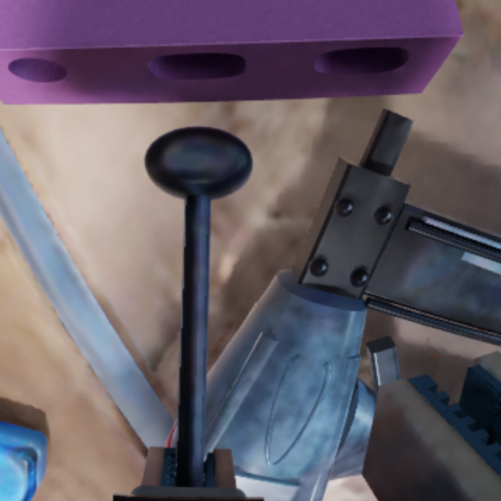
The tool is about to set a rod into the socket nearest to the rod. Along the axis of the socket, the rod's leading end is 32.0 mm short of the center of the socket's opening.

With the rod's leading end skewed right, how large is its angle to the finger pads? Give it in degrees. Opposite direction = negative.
0
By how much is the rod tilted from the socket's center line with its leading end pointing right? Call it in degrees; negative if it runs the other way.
1
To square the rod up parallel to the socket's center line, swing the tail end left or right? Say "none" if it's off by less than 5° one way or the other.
none
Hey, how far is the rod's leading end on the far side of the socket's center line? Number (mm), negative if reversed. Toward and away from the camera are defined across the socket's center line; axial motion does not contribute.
-12.8
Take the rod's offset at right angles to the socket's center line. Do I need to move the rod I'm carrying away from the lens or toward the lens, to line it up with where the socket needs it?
I need to move it away from the lens.
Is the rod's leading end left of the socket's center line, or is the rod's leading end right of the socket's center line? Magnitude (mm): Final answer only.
right, 0.5 mm
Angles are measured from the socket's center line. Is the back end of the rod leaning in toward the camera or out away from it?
toward
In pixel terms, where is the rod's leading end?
x=198, y=131
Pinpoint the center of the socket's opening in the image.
x=197, y=66
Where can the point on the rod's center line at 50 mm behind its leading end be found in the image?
x=195, y=264
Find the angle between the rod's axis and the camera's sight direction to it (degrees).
68°
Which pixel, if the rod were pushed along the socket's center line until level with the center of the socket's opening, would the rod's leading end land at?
x=198, y=53
